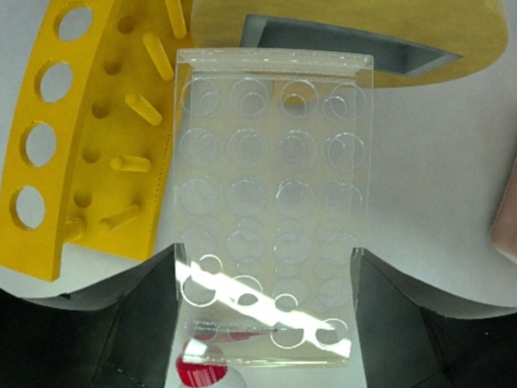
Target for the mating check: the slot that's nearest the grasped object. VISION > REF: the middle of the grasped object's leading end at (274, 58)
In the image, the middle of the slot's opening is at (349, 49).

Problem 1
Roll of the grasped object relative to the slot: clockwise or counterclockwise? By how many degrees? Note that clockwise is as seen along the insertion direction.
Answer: Counterclockwise, 9°

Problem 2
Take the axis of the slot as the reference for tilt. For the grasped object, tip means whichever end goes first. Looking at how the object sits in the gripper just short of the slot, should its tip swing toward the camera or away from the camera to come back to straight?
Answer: Its tip should swing 5° away from the camera.

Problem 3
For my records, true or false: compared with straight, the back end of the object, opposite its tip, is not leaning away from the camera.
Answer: False

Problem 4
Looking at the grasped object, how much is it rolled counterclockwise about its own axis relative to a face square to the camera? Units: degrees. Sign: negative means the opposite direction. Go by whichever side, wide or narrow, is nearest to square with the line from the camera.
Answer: 0

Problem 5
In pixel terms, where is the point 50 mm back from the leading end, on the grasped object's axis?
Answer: (271, 179)

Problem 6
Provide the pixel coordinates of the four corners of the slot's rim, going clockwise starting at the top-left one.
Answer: (266, 19), (446, 54), (405, 73), (255, 52)

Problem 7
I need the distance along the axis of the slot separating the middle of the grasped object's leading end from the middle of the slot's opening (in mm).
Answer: 6 mm

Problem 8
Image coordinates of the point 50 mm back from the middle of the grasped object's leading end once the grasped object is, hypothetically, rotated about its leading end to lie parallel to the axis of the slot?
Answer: (268, 180)

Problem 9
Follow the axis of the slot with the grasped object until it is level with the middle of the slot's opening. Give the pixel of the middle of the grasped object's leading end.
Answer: (275, 45)

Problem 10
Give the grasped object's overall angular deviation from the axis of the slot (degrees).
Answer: 5°
